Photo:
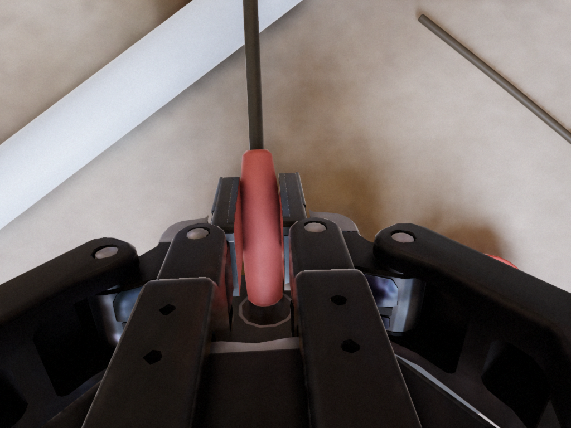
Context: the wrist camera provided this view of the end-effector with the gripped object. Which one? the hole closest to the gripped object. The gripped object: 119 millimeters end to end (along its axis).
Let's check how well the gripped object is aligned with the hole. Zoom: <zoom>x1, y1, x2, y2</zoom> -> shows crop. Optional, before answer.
<zoom>160, 150, 370, 360</zoom>
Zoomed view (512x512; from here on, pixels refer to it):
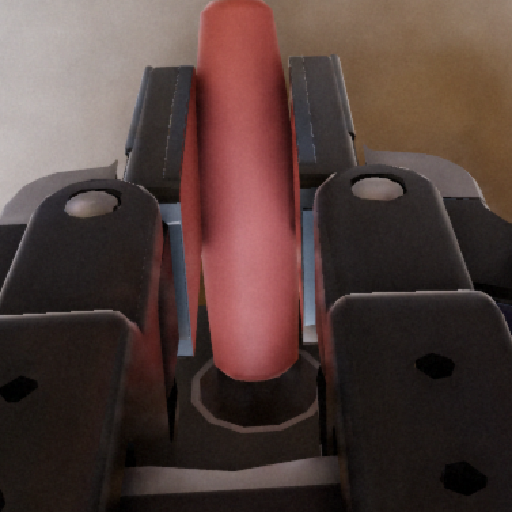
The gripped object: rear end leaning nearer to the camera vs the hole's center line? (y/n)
no
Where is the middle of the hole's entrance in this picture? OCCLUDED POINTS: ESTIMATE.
x=259, y=384
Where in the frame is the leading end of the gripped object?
x=256, y=371
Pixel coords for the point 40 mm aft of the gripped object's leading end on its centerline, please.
x=242, y=85
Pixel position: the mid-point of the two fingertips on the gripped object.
x=245, y=128
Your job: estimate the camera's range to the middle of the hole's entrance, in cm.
13.6 cm
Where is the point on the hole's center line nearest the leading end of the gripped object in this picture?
x=259, y=368
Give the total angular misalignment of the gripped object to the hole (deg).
20 degrees
